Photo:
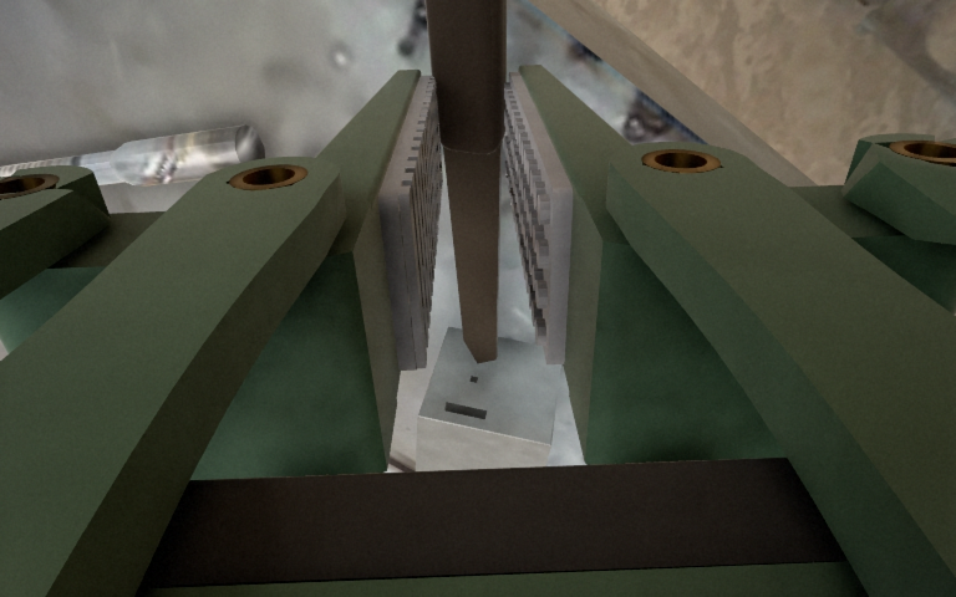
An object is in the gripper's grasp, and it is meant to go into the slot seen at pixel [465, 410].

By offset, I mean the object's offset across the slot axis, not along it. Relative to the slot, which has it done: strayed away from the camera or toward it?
away
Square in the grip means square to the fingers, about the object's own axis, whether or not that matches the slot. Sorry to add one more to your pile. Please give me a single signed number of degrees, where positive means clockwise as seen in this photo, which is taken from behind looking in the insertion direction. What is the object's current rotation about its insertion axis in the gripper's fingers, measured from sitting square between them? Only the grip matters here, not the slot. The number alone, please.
18
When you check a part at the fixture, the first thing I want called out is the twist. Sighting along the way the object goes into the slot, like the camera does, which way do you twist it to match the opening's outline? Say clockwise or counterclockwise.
counterclockwise
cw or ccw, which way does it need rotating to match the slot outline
ccw
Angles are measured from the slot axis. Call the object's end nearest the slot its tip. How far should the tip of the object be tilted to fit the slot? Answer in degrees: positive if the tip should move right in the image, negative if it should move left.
-6°
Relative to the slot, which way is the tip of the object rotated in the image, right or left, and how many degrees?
Right, 6 degrees
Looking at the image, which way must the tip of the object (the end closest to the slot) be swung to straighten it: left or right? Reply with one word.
left
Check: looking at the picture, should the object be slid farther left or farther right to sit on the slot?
Farther left
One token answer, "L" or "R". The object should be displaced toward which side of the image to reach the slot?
L
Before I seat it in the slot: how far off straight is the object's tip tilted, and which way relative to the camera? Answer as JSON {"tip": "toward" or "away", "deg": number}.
{"tip": "away", "deg": 5}
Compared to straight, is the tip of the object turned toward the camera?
No
